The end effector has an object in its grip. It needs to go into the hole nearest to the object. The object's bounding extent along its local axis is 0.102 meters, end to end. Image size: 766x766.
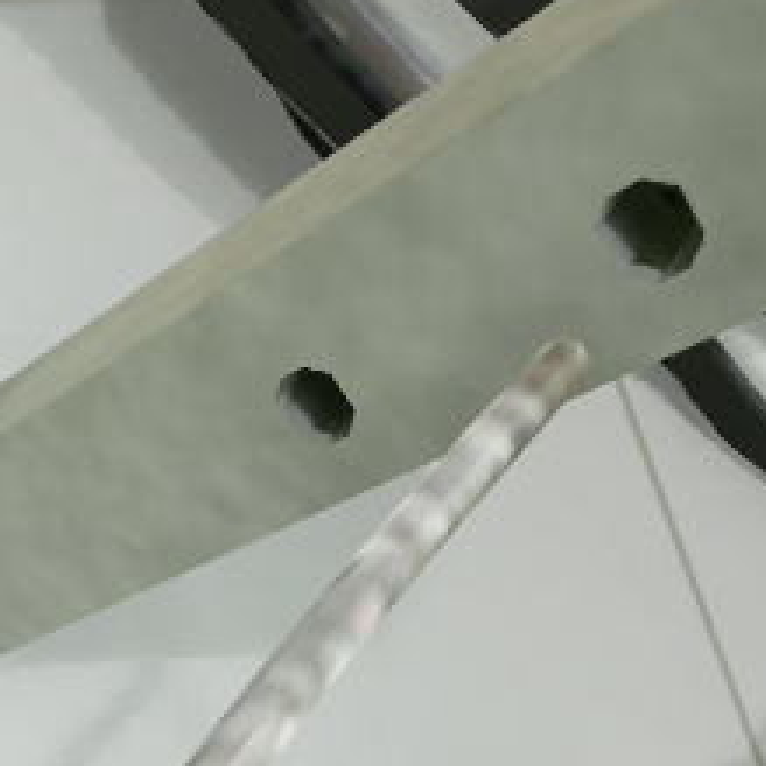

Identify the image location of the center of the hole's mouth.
(649, 232)
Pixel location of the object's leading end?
(565, 359)
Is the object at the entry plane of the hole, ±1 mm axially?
no
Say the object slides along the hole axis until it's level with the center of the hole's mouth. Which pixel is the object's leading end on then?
(623, 272)
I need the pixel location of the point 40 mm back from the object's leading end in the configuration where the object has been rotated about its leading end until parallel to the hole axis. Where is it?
(337, 703)
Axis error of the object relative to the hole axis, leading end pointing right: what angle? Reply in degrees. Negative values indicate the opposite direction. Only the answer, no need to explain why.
1
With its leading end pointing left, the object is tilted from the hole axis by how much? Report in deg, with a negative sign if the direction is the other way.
-1
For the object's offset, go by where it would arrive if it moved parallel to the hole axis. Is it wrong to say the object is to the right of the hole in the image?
Yes
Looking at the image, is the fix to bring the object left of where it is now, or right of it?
The fix is to bring it right.
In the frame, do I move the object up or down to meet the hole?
up
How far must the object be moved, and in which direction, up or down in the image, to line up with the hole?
3.5 mm up
